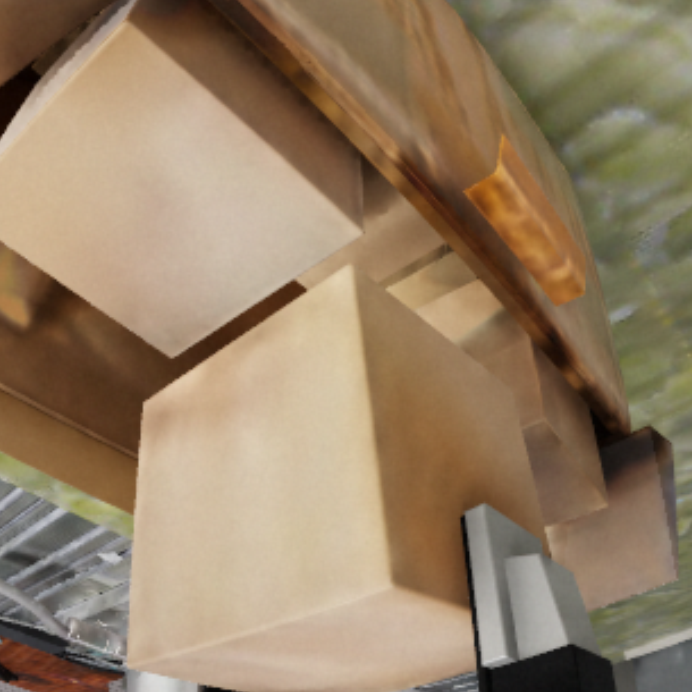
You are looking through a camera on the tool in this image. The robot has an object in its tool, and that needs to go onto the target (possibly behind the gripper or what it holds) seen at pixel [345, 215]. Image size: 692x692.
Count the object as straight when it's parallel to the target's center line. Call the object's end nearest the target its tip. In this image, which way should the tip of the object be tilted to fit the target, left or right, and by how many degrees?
Right, 5 degrees
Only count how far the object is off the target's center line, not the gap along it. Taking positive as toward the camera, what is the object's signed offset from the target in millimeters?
+7.4 mm
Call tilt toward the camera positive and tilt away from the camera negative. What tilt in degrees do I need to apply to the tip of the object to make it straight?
-3°
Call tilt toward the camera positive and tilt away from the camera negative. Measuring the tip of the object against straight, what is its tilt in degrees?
+3°
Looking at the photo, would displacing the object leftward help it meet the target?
No
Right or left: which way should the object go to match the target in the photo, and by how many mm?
Right, 3.5 mm
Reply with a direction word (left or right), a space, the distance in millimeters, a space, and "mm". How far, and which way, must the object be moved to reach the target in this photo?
right 3.5 mm
